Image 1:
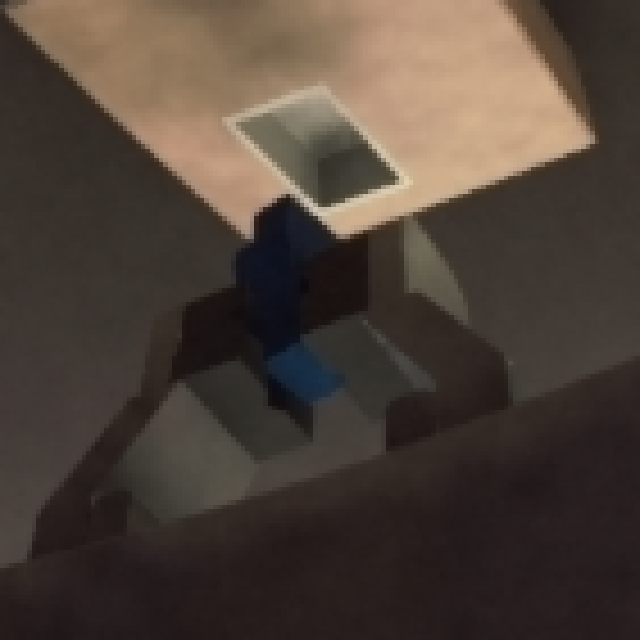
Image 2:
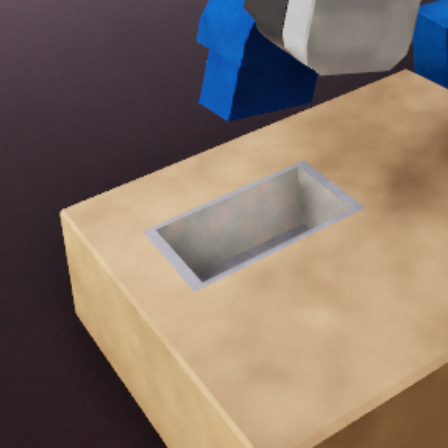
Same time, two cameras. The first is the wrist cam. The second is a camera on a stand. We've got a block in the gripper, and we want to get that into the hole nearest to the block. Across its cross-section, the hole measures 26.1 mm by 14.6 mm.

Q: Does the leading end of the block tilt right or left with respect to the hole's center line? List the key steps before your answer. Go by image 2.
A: Leading end at (257, 102)
10 mm back along its center line: (270, 37)
If it were straight, that would be at (250, 38)
The difference has a component of 20.0 px right
At about 7.0 px/mm, that's 20.0 / 7.0 = 2.9 mm
Its rear end leans asin(2.9 / 10) = 17° that way, so its leading end points left
Answer: Left
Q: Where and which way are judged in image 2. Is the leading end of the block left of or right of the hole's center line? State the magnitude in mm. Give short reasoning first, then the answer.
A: Leading end at (257, 102), hole at (254, 219)
Gap along the axis ≈ 17.4 mm
Pushed straight in, it lands at (268, 210)
Its miss has a component of 14.4 px right
Scale that way ≈ 6.76 px/mm
Offset = 14.4 / 6.76 = 2.1 mm
Answer: Right, 2.1 mm
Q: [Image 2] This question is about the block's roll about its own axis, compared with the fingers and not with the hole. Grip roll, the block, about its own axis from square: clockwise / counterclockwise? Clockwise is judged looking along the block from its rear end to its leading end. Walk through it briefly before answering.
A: Across its leading end, its midline runs from (241, 93) to (272, 112)
Square in the fingers, that would run from (245, 93) to (269, 112)
So it's rolled about 12° counterclockwise
Answer: Counterclockwise
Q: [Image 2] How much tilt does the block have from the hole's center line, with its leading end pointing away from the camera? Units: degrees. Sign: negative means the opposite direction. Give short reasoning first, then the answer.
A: If it were straight, the block would be seen about 63° from end-on
It's seen about 68° from end-on
Its rear end leans 68 - 63 = 5° away from the camera, so its leading end points towards the camera
Answer: -5
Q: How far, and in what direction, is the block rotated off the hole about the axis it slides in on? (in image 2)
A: 12 degrees counterclockwise
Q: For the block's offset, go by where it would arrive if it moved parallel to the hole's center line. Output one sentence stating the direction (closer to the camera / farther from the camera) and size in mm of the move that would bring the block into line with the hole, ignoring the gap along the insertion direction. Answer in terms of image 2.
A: Move it 1.9 mm closer to the camera.
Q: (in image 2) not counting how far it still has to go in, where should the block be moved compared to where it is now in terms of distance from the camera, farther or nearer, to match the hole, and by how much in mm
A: nearer, 1.9 mm
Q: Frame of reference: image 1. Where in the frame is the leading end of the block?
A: (314, 241)
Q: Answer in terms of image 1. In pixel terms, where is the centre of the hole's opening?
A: (321, 153)
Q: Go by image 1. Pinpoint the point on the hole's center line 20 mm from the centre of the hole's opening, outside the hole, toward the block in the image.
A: (329, 263)
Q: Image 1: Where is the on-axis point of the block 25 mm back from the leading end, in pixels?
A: (310, 365)
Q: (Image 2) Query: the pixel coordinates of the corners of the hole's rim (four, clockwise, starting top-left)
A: (153, 230), (298, 166), (355, 207), (202, 282)
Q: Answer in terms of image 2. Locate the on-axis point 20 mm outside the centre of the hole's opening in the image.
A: (241, 94)
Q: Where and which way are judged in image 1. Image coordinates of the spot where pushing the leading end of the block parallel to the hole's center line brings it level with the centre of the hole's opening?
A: (308, 145)
